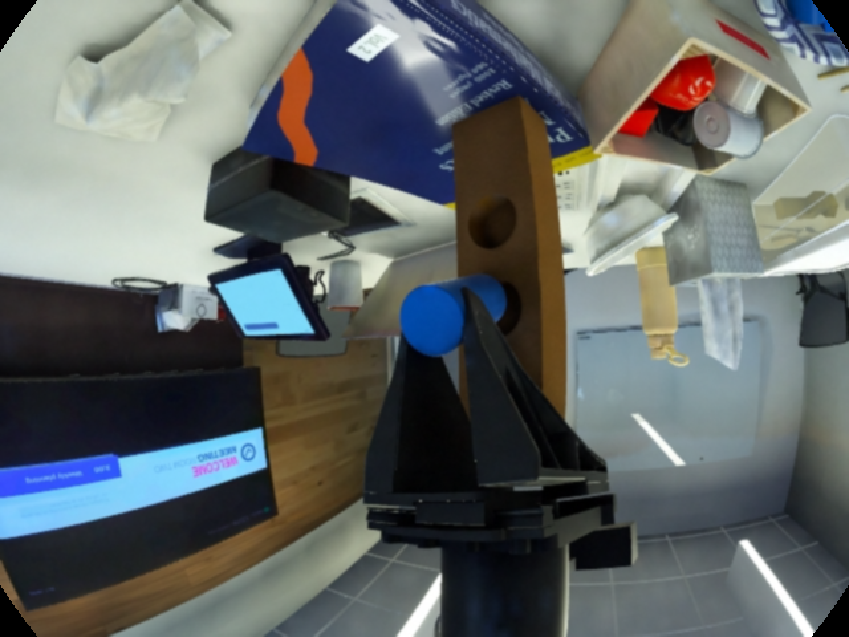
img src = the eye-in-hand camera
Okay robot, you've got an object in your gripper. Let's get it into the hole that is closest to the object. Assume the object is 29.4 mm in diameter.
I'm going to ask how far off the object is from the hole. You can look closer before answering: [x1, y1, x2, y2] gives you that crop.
[370, 230, 570, 430]
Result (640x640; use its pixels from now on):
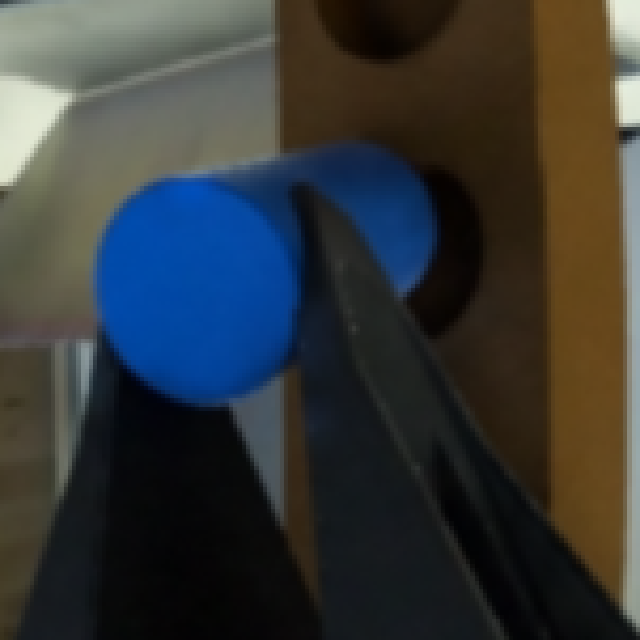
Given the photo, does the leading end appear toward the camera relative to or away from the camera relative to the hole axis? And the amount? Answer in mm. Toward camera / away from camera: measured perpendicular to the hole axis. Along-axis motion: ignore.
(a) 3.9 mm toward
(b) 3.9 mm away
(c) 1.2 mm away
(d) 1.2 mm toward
b
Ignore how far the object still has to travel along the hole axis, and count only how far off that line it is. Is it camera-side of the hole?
No.
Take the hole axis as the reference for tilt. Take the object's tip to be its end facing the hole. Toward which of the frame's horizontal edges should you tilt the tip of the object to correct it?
Toward the bottom edge
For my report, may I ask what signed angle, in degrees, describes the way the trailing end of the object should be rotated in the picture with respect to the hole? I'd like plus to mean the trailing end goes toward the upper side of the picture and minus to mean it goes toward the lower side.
+11°
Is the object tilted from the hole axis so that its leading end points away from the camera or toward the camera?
Away
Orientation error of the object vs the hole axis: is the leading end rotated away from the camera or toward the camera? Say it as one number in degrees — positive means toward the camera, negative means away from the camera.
-16
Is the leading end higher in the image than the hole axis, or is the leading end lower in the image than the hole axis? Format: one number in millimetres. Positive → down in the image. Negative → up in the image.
-3.5
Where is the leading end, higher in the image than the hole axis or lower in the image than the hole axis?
Higher
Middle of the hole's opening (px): [399, 251]
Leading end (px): [355, 226]
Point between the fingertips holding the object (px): [232, 241]
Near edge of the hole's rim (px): [482, 261]
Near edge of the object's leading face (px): [436, 230]
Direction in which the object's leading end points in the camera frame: [0.49, -0.19, 0.85]
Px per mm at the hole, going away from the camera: 4.7
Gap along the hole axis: 9.0 mm
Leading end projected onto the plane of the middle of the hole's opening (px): [383, 229]
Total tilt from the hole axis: 19°
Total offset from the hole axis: 5.2 mm
